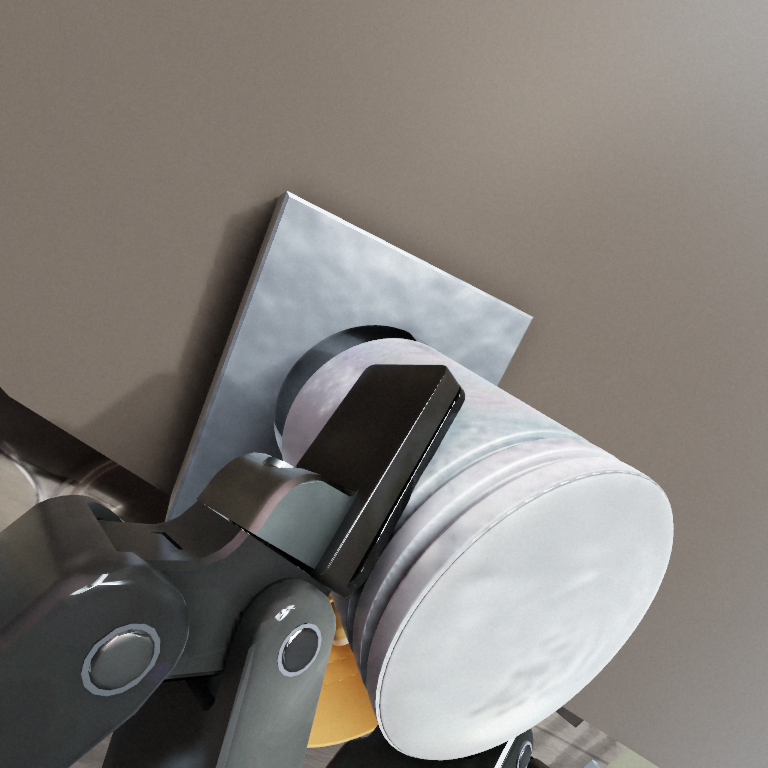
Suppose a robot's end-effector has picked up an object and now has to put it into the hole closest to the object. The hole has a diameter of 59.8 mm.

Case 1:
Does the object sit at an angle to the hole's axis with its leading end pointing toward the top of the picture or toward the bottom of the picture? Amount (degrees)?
up, 2°
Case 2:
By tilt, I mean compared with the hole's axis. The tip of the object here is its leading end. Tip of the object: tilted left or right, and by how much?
Left by 5°
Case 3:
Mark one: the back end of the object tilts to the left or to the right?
right
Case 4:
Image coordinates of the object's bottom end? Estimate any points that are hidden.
(381, 433)
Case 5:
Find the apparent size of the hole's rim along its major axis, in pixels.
185 px
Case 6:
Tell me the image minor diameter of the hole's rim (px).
160 px
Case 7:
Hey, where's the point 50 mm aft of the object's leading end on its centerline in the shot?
(480, 551)
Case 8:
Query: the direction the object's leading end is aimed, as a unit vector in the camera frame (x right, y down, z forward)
[-0.40, -0.37, 0.84]
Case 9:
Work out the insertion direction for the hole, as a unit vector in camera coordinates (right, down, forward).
[-0.31, -0.35, 0.89]
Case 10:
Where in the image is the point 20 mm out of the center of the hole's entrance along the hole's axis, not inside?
(388, 444)
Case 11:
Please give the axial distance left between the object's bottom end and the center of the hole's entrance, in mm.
13.4 mm
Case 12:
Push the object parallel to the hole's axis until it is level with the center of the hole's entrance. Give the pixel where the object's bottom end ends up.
(368, 414)
